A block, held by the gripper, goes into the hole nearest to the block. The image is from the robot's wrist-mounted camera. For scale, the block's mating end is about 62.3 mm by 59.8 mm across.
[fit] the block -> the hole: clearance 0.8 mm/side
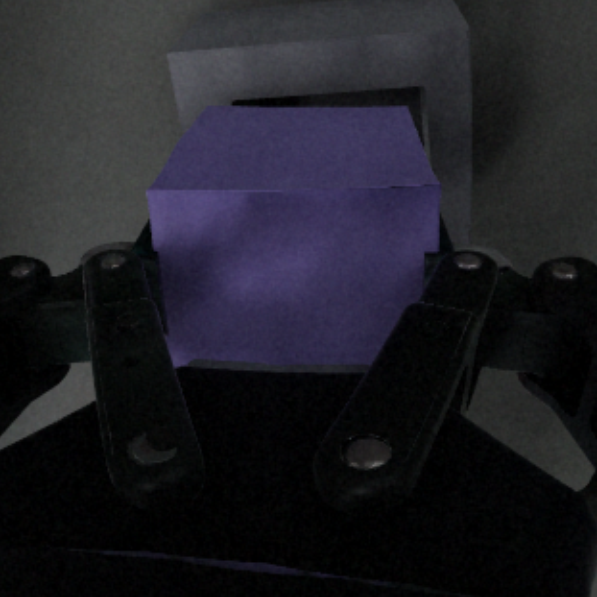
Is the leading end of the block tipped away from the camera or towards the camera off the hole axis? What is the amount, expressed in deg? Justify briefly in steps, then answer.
Leading end at [308, 197]
50 mm back along its center line: [297, 281]
If it were straight, that would be at [292, 306]
The difference has a component of 24.1 px towards the camera
At about 3.12 px/mm, that's 24.1 / 3.12 = 7.7 mm
Its tail end leans asin(7.7 / 50) = 9° that way, so its leading end points away from the camera
So: Away, 9°
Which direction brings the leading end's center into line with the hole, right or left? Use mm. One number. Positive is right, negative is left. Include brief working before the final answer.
Leading end at [308, 197], hole at [336, 176]
Gap along the axis ≈ 18.0 mm
Pushed straight in, it lands at [313, 169]
Its miss has a component of 24.1 px left
Scale that way ≈ 3.01 px/mm
Offset = 24.1 / 3.01 = 8.0 mm
So: 8.0
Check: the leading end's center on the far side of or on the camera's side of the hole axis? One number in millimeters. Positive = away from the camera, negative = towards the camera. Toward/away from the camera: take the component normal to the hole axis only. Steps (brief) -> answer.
Leading end at [308, 197], hole at [336, 176]
Gap along the axis ≈ 18.0 mm
Pushed straight in, it lands at [313, 169]
Its miss has a component of 4.7 px towards the camera
Scale that way ≈ 2.59 px/mm
Offset = 4.7 / 2.59 = 1.8 mm
So: -1.8
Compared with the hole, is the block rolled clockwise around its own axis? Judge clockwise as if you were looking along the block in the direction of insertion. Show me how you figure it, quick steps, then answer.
Across its leading end, its midline runs from [211, 195] to [408, 197]
Matched to the hole, that would run from [212, 203] to [408, 189]
So it's rolled about 5° clockwise
So: Yes
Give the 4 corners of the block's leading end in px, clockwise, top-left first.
[205, 104], [411, 105], [404, 279], [217, 276]
